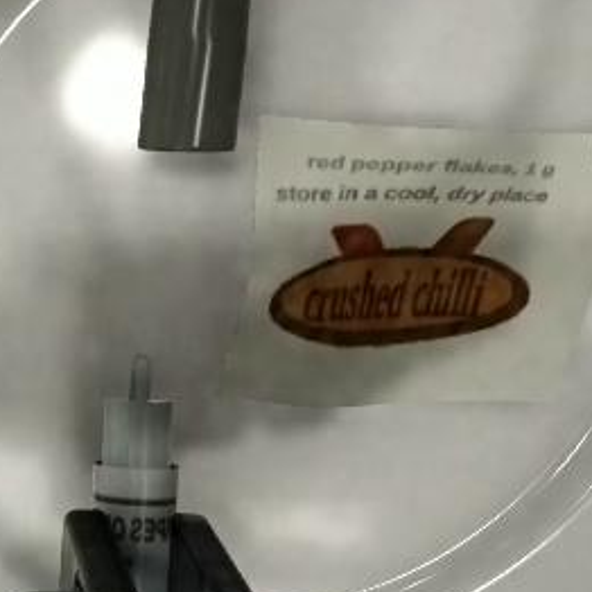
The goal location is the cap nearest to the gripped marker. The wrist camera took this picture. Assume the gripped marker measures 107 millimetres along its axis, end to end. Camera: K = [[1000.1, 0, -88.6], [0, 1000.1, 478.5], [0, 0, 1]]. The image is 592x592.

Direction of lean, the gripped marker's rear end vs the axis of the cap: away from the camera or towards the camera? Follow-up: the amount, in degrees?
towards, 13°

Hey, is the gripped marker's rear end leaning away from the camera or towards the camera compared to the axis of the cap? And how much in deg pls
towards, 13°

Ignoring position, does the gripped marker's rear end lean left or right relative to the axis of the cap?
right

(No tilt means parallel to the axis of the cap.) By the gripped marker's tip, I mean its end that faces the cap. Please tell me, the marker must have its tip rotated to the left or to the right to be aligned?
To the right.

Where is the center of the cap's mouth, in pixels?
(185, 150)

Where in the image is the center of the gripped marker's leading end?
(142, 353)

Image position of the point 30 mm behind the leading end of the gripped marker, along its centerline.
(132, 530)

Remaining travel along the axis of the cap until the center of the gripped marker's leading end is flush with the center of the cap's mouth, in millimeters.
32.1 mm

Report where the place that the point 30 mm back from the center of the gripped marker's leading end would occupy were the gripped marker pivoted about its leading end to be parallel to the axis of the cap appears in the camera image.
(126, 519)

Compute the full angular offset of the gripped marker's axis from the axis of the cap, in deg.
13°
